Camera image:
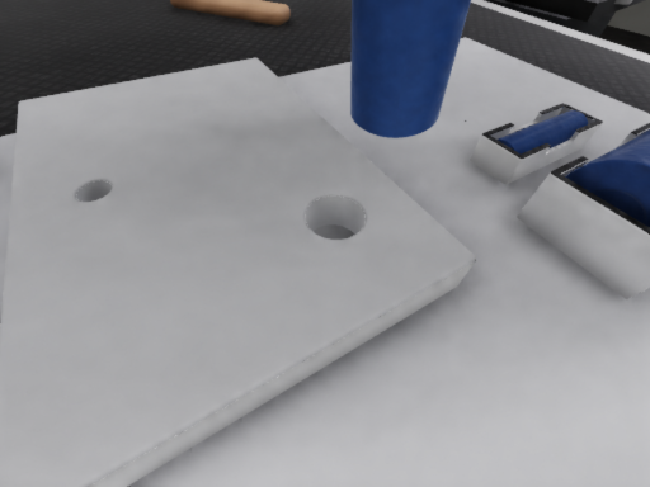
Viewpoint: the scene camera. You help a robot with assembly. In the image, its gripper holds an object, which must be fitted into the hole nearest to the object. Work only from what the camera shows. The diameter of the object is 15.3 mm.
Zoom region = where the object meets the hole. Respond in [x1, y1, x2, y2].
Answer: [220, 0, 610, 390]
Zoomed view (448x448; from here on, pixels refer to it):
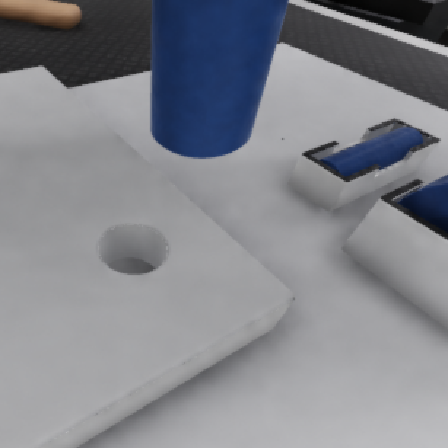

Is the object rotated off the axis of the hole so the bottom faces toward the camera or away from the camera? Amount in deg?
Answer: Away, 5°

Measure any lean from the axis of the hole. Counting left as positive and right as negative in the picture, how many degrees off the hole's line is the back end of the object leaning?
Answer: 4°

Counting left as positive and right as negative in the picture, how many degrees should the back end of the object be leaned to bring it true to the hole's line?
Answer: -4°

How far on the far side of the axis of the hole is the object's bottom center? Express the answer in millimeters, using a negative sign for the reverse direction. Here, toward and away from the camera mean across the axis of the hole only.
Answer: -7

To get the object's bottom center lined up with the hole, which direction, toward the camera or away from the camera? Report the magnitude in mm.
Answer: Away, 7 mm

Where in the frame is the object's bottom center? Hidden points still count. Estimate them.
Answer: (200, 129)

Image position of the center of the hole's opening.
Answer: (133, 246)

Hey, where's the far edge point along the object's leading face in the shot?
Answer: (201, 102)

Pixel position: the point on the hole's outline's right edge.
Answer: (168, 251)

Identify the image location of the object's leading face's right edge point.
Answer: (251, 131)

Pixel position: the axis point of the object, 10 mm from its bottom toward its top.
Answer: (209, 59)

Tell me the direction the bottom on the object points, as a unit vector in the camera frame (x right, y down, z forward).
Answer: [0.06, 0.56, 0.83]

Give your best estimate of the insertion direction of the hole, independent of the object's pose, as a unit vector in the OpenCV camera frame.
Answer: [-0.03, 0.62, 0.78]

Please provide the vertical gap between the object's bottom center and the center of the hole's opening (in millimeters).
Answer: 35 mm

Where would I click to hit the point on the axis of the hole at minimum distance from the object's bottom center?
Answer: (144, 103)

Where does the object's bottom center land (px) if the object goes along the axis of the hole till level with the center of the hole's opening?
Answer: (169, 272)

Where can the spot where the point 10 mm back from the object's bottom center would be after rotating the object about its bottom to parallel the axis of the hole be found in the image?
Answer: (215, 56)
